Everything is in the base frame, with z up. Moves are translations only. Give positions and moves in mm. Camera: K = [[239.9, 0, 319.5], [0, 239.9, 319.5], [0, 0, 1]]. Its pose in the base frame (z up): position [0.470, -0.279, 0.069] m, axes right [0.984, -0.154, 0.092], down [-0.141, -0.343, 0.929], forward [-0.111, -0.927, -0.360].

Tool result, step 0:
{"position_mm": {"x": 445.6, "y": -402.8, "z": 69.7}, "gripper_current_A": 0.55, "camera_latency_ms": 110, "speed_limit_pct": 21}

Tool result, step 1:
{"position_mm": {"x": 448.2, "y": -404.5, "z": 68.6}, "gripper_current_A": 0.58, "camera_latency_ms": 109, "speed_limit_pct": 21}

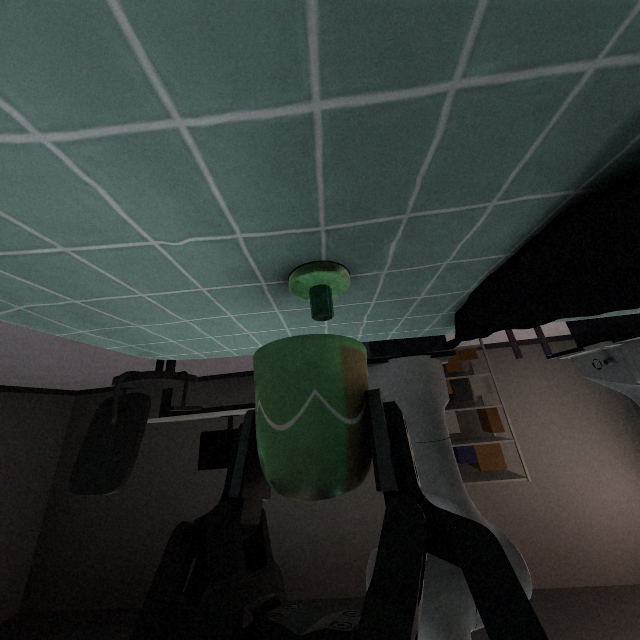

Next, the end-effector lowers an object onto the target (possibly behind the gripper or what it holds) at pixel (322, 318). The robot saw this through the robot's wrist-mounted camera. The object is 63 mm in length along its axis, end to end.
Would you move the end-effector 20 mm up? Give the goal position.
{"x": 448.2, "y": -404.5, "z": 88.6}

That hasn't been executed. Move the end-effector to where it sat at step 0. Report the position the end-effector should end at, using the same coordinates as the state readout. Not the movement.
{"x": 445.6, "y": -402.8, "z": 69.7}
